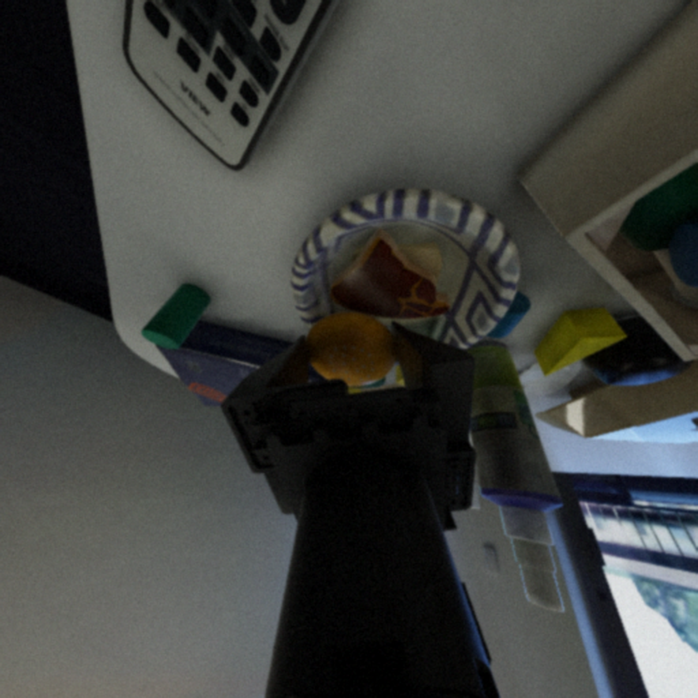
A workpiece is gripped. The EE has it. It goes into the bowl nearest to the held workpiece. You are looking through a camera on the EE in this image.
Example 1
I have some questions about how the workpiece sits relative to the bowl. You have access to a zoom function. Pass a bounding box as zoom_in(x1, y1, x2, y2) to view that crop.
zoom_in(120, 90, 550, 520)
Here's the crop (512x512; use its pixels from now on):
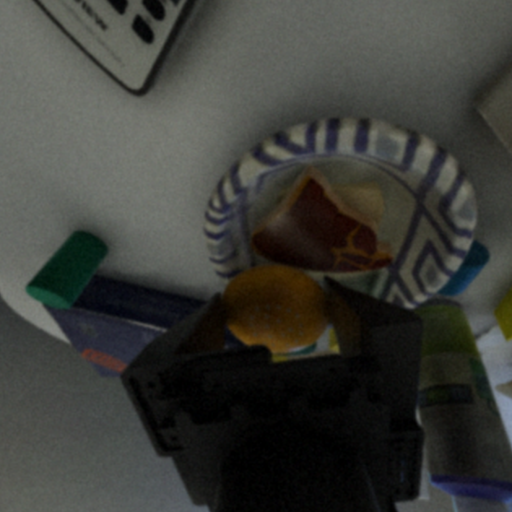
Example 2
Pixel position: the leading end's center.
[275, 307]
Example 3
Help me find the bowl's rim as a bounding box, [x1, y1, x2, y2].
[217, 149, 454, 323]
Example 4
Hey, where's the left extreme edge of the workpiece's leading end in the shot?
[225, 303]
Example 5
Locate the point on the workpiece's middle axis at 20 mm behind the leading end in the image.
[272, 327]
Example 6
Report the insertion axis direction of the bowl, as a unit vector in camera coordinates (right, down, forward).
[0.14, -0.82, 0.56]
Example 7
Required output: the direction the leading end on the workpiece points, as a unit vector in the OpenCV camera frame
[0.10, -0.64, 0.76]
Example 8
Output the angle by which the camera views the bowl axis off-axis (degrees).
46 degrees
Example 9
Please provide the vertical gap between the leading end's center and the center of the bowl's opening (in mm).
12.2 mm
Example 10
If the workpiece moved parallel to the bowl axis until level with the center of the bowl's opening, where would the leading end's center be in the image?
[277, 294]
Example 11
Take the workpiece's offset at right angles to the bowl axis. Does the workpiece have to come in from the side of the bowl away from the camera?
Yes
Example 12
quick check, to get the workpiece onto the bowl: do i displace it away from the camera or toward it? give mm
toward the camera, 32.1 mm
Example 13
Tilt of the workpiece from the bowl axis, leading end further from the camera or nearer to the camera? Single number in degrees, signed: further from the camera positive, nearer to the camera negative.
15
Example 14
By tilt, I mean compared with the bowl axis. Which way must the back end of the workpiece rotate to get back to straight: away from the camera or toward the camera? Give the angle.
Away from the camera, 15°
